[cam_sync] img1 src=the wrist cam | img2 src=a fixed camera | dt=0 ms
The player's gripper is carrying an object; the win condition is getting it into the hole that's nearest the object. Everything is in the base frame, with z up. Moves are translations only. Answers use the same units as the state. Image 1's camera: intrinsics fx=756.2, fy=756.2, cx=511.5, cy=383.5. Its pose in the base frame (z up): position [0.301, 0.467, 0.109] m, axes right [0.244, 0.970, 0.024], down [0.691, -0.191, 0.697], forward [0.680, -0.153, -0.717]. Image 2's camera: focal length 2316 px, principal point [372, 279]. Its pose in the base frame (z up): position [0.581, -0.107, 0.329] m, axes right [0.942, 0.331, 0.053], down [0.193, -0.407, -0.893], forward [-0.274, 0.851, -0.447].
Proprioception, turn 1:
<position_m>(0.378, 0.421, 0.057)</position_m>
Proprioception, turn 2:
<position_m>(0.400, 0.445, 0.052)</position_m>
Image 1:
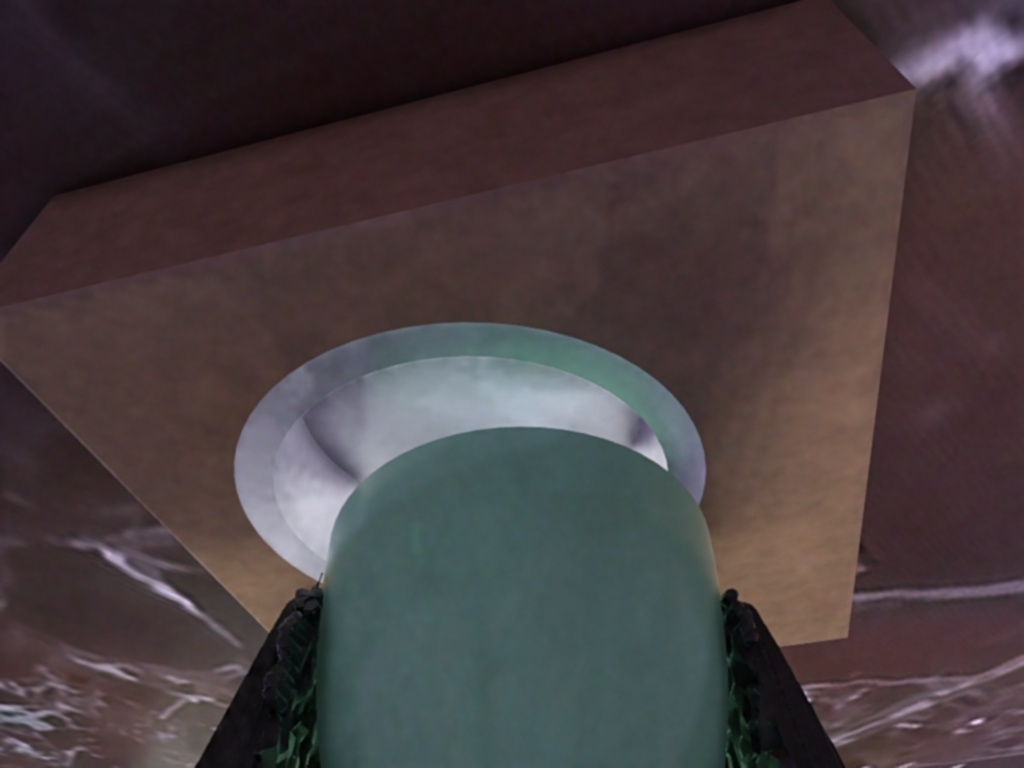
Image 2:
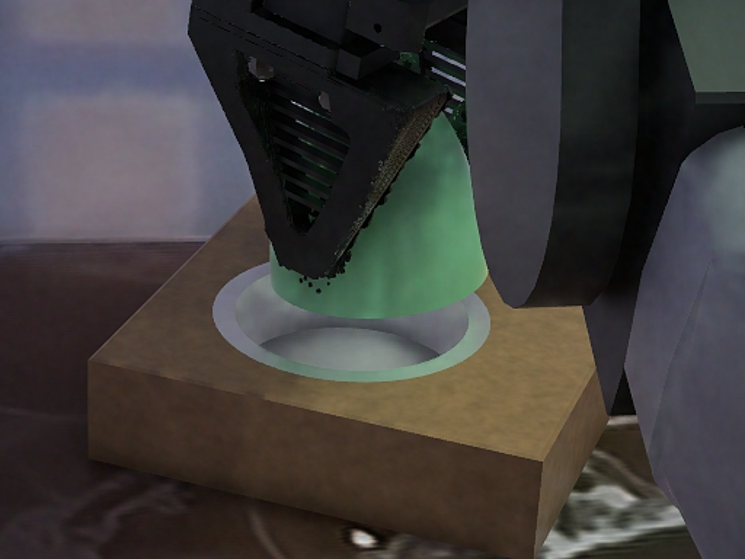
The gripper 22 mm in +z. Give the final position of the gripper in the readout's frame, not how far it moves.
(0.400, 0.445, 0.074)
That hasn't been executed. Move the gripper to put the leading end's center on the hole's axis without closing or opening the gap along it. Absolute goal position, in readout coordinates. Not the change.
(0.395, 0.438, 0.052)
